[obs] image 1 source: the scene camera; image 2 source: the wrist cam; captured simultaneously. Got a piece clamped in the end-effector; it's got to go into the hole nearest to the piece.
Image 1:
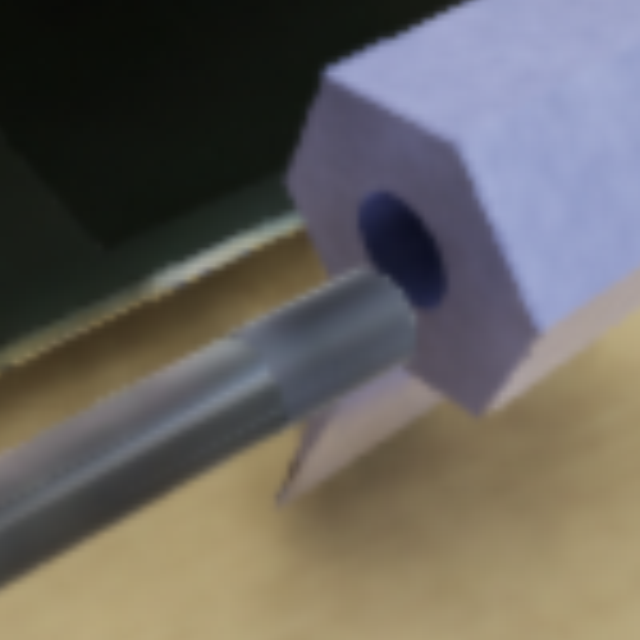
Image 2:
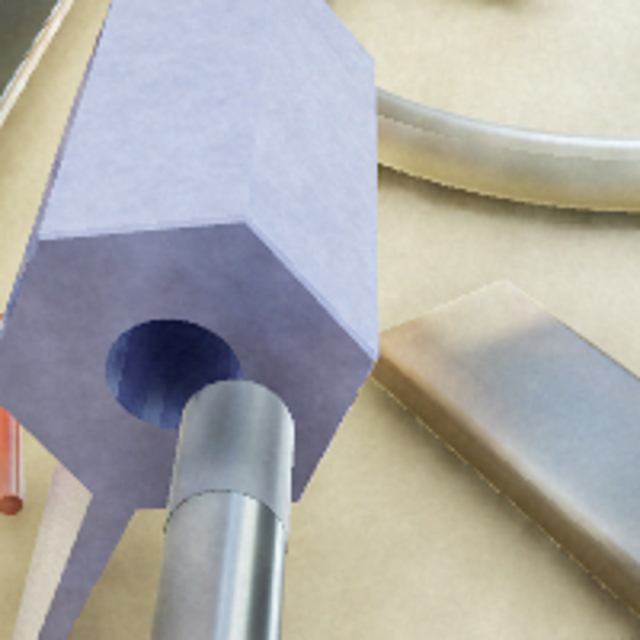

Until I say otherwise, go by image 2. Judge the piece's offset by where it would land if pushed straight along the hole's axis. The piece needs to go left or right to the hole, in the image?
Left
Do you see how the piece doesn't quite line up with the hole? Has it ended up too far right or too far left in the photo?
It's ended up too far right.
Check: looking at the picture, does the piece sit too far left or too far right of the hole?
Too far right
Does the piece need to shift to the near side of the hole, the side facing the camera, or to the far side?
far
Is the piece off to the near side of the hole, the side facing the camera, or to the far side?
near
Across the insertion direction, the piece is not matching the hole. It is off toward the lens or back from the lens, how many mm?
Toward the lens, 2.1 mm.
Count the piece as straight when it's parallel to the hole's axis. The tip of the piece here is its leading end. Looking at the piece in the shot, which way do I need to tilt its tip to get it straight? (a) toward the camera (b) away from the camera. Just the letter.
a
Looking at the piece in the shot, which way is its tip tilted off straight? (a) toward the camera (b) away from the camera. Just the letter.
b
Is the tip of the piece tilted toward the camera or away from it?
away
